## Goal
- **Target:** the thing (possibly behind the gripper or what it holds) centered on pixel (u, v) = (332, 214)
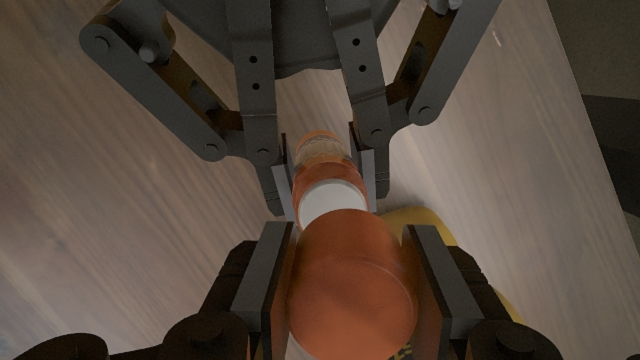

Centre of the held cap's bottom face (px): (347, 257)
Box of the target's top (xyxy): [298, 180, 367, 246]
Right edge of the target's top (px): (367, 207)
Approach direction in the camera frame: [-0.03, -0.26, 0.96]
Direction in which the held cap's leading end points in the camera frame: [0.04, -0.29, 0.96]
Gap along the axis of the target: 29 mm
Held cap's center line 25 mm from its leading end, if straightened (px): (360, 313)
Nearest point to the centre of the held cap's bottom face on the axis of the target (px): (339, 252)

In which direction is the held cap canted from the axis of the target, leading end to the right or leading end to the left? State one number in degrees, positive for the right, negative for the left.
4

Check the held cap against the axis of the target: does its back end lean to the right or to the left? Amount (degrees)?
Left, 4 degrees

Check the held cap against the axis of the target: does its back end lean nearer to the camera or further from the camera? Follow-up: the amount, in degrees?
Further, 1 degree

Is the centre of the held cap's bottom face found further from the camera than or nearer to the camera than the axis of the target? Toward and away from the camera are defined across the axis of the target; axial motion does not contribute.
Further

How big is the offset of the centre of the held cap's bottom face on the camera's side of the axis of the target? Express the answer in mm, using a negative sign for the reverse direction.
-2
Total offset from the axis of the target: 3 mm
